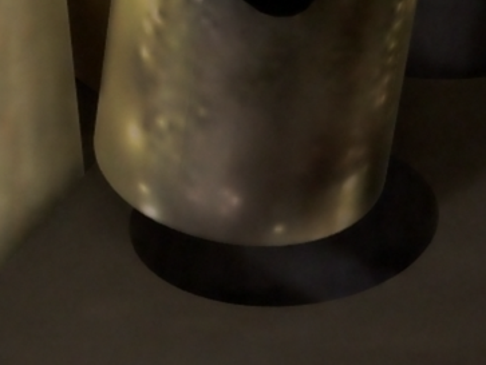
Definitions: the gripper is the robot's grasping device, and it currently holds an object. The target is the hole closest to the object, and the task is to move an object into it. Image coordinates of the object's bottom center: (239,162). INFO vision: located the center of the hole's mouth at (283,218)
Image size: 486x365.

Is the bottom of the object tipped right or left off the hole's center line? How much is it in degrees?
10° left

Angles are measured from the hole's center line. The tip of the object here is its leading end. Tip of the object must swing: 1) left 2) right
2

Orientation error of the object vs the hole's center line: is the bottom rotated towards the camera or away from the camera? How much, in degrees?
3° away

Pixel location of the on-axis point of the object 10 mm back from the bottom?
(251,80)

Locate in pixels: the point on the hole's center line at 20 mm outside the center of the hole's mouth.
(273,50)

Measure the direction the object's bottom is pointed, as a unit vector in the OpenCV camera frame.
[-0.13, 0.78, 0.61]

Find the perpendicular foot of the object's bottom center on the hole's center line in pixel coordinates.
(280,161)

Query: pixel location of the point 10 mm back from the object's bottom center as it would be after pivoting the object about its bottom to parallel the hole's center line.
(233,77)

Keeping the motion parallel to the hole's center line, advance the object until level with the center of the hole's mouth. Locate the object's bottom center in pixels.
(243,219)
